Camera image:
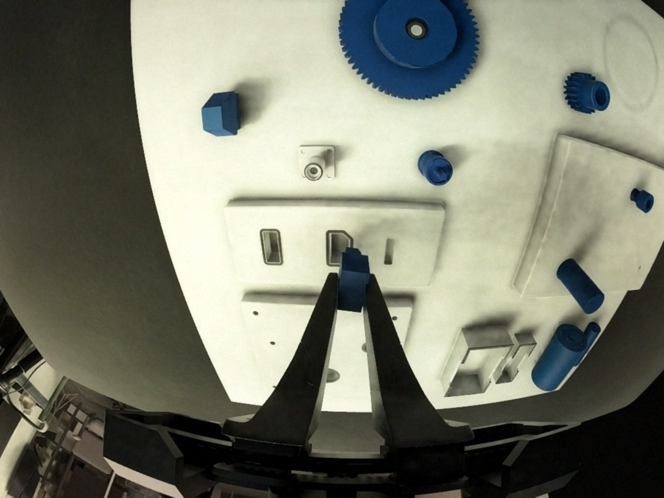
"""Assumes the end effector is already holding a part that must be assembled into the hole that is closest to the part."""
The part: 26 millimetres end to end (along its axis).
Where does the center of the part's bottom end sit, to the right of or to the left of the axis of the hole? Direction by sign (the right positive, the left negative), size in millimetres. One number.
6.2

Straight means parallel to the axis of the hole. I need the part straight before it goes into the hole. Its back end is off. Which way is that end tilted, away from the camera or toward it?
Toward the camera.

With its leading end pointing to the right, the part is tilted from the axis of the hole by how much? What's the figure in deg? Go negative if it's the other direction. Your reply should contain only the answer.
-0.1

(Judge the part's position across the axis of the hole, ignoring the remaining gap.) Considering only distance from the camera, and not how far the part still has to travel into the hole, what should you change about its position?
Move it closer to the camera

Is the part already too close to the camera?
No

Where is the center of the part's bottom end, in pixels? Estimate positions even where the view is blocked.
(351, 262)

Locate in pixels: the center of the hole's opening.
(339, 249)

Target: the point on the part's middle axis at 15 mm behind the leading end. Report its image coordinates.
(351, 278)

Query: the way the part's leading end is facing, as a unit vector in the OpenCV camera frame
[0.05, -0.46, 0.89]

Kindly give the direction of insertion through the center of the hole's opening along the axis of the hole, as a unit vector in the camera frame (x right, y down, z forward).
[0.05, -0.52, 0.85]

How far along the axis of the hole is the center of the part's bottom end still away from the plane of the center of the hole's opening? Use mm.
10.2 mm

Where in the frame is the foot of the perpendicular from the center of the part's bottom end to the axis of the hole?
(339, 259)

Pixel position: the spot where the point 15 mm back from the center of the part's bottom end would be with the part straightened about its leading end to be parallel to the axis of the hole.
(351, 280)

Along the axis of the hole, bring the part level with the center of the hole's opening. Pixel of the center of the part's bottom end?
(351, 251)
